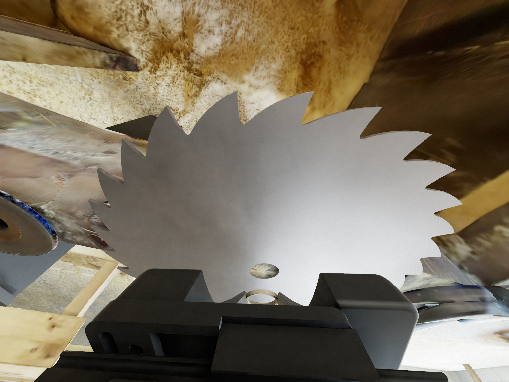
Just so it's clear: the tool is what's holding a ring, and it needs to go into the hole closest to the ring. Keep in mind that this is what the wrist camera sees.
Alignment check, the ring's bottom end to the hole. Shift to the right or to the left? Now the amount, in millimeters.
2.4 mm right
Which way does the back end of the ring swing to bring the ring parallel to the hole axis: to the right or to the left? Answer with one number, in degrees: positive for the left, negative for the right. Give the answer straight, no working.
-1
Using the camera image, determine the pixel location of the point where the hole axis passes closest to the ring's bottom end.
[264, 295]
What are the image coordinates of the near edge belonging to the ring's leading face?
[261, 289]
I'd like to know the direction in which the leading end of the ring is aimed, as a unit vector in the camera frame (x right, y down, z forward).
[0.04, -0.56, 0.83]
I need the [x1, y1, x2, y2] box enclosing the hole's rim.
[249, 263, 279, 278]
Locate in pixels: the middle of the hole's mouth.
[264, 271]
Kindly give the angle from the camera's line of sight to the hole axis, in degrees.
63
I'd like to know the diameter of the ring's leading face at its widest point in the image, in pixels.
33
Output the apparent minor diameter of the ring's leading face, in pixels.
14
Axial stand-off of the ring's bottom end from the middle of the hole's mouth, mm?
21.5 mm
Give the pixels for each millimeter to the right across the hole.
1.0
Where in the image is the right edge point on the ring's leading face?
[278, 297]
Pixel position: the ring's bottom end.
[262, 297]
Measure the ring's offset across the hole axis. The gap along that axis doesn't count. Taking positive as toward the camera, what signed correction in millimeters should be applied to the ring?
+3.6 mm
